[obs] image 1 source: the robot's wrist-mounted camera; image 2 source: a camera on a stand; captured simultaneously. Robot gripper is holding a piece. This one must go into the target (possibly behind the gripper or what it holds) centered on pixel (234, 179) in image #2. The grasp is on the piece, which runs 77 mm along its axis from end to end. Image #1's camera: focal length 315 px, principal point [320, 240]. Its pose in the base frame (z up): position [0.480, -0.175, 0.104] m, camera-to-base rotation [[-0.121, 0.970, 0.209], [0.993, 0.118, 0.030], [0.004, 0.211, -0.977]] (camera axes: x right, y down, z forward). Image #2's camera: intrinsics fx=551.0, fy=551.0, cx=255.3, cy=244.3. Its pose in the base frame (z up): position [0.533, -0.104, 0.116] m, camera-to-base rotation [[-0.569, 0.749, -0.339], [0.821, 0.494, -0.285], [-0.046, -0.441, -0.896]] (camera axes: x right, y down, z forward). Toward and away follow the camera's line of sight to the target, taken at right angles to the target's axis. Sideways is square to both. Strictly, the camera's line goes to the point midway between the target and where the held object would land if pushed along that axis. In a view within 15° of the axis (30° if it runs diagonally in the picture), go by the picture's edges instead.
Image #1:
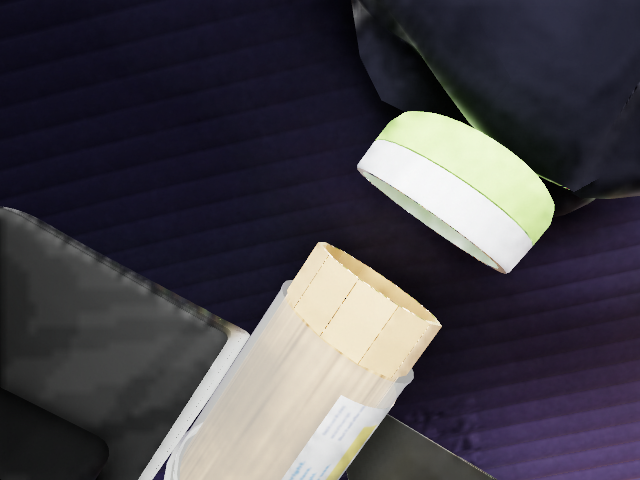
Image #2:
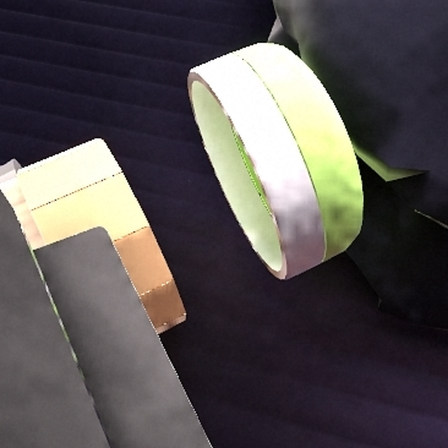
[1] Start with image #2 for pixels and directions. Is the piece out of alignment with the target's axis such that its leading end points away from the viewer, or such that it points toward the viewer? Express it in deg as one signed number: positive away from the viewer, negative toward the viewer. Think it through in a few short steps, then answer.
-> If it were straight, the piece would be seen about 91° from end-on
It's seen about 86° from end-on
Its rear end leans 91 - 86 = 5° toward the viewer, so its leading end points away from the viewer
Answer: 5
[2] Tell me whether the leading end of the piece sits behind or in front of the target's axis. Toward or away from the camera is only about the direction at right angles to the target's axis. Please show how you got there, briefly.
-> Image #2: leading end at [142, 230], target at [234, 179]
Image #1: leading end at [377, 280], target at [426, 218]
Let g be the gap along the axis, d the offset away from image #2's camera, and s the offset downward in image #2
s ≈ 1.8 mm
In image #2 it looks 20.8 mm out along the axis: 0.99 g + 0.17 d = 20.8
In image #1 it looks 0.2 mm across the axis (right is positive): -0.78 d + 0.62 s = 0.2
Solving: g = 20.8 mm, d = 1.2 mm
Answer: behind
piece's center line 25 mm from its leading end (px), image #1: [328, 352]
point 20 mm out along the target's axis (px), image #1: [378, 278]
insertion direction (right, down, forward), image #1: [0.58, -0.79, -0.17]
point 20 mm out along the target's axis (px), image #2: [142, 220]
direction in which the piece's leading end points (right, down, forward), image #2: [0.87, -0.42, 0.24]
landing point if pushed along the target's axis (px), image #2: [237, 187]
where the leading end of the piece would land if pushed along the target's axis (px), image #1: [426, 219]
